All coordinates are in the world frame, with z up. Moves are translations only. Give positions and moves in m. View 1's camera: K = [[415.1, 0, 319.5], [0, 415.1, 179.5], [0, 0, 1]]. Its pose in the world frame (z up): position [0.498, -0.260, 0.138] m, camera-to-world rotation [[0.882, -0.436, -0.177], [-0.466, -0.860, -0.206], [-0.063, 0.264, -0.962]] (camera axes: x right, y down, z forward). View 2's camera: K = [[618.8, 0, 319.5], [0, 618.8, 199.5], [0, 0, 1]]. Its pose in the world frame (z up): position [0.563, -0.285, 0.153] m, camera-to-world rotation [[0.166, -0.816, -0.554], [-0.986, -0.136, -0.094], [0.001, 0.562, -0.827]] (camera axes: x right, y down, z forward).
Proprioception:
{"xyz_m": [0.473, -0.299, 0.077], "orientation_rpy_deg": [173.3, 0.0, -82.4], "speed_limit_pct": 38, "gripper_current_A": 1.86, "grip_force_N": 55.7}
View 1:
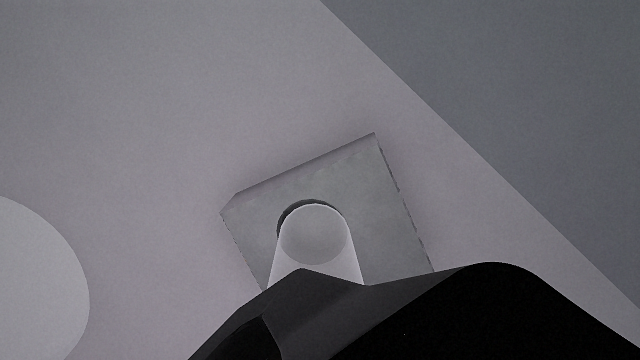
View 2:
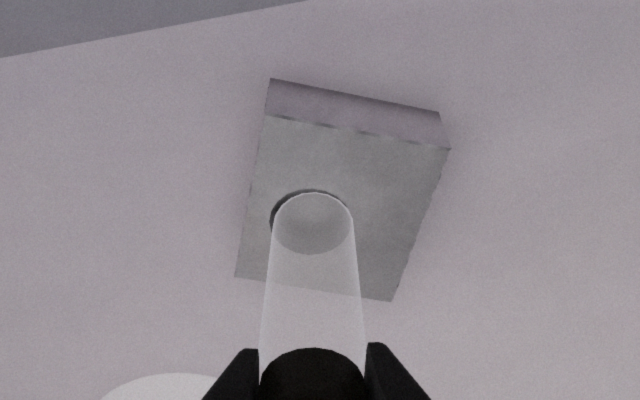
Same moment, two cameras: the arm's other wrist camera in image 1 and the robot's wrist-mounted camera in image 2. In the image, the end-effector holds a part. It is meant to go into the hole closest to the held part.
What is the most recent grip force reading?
55.7 N
